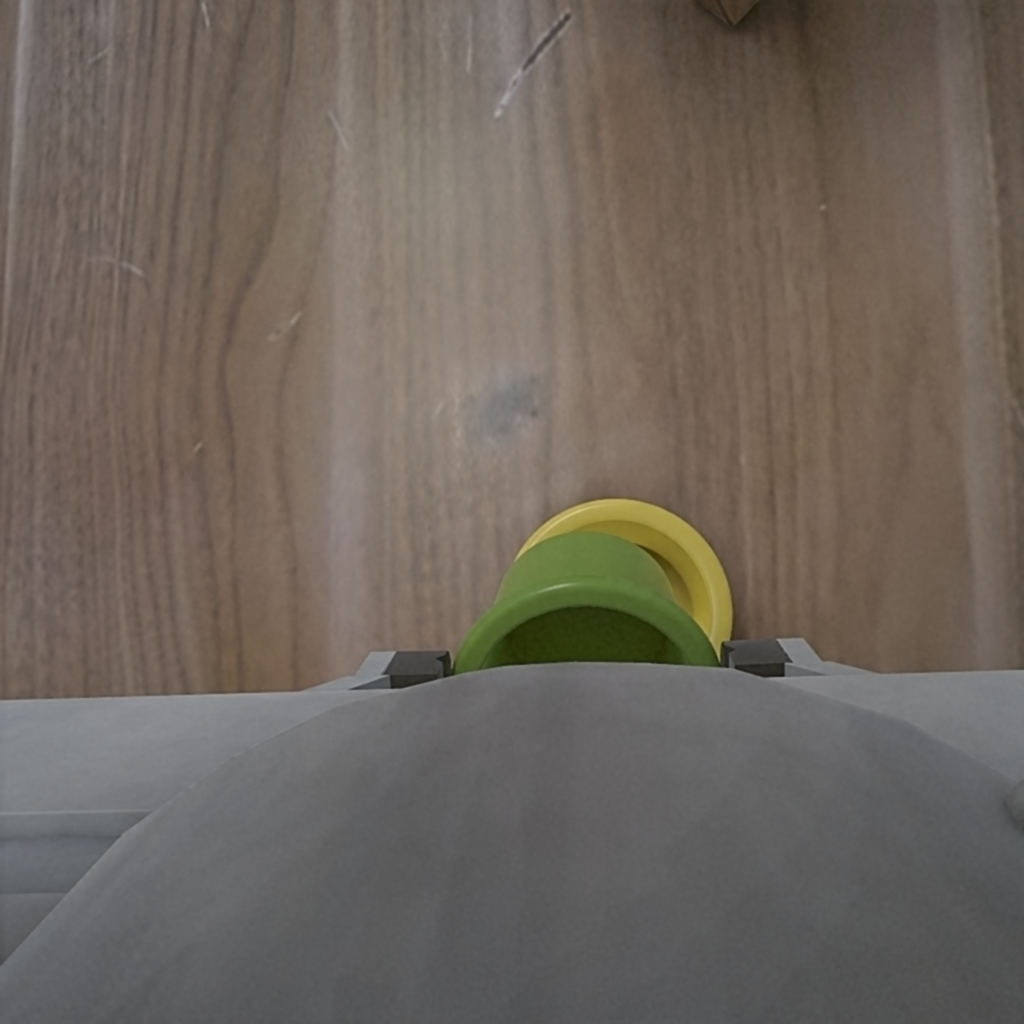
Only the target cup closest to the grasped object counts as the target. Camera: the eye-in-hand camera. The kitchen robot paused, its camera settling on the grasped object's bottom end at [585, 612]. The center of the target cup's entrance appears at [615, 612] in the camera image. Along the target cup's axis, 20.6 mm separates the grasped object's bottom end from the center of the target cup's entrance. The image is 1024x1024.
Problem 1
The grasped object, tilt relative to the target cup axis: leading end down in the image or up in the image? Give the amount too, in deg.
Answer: 30 deg up
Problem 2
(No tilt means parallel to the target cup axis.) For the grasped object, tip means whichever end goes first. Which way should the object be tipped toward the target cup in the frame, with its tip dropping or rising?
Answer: dropping
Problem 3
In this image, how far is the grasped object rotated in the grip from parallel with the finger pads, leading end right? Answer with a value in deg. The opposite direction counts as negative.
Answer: 1
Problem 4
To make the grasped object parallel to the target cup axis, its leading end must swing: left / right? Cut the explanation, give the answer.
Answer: Right
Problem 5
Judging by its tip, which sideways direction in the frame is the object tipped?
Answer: Left
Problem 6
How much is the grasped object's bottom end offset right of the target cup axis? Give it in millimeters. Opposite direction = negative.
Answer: -6.0
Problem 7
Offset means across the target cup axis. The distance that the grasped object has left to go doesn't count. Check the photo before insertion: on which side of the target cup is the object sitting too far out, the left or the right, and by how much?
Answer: The left, 6.0 mm
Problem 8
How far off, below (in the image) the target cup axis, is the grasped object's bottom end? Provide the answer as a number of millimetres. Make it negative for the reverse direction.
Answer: 0.4
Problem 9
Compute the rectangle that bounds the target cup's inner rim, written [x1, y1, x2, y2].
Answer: [522, 520, 709, 706]
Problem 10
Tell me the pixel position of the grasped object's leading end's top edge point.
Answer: [584, 529]
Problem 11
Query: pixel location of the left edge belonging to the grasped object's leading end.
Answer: [496, 614]
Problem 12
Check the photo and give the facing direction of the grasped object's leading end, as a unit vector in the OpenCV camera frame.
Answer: [0.06, -0.38, 0.92]
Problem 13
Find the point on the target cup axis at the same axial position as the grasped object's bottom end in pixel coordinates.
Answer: [612, 610]
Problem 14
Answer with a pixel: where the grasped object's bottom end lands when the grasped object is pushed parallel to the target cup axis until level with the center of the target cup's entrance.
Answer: [590, 614]
